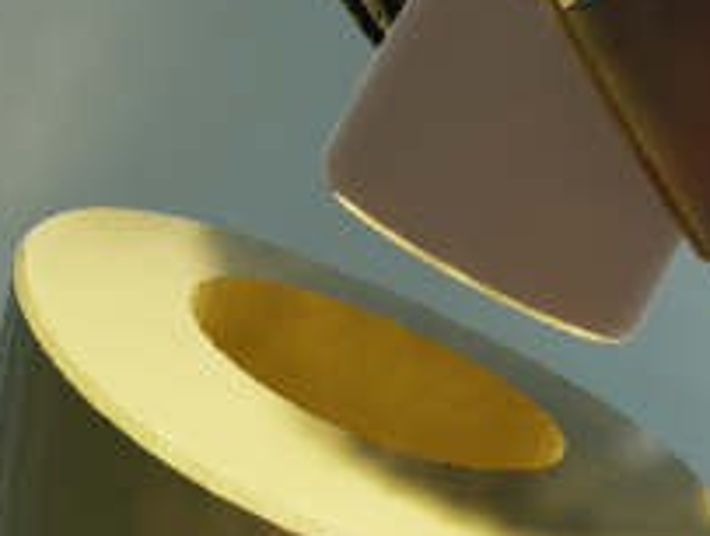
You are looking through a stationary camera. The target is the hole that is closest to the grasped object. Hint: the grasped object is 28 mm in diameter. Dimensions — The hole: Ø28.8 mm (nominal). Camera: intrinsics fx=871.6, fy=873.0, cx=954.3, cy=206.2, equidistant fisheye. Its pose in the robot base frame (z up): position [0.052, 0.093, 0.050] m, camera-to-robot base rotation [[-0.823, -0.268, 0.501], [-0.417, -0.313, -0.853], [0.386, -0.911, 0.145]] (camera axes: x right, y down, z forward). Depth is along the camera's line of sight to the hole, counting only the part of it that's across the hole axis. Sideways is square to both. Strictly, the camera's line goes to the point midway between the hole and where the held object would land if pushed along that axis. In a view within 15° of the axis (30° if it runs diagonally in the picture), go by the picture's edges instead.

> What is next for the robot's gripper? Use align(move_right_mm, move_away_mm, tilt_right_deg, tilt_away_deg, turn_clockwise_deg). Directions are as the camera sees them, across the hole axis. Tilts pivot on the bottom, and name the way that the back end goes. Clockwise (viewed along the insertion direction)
align(-3.8, -6.5, -4, -3, 0)

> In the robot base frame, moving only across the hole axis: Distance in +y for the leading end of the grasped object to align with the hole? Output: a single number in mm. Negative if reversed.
6.5

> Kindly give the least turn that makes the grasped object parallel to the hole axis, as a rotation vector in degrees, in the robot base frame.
[-5, 0, 0]

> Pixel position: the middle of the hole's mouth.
[378, 366]

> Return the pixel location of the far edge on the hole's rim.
[398, 323]

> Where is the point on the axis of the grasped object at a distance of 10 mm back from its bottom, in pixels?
[529, 148]

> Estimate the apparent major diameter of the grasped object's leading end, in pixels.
357

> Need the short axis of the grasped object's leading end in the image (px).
34

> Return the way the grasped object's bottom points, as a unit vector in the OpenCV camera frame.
[-0.42, 0.88, -0.22]

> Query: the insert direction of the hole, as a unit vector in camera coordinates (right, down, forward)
[-0.39, 0.91, -0.15]

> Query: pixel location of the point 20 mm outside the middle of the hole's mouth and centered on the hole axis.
[487, 97]

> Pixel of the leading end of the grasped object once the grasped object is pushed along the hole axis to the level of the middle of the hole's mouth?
[432, 364]

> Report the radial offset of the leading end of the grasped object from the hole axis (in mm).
7.5
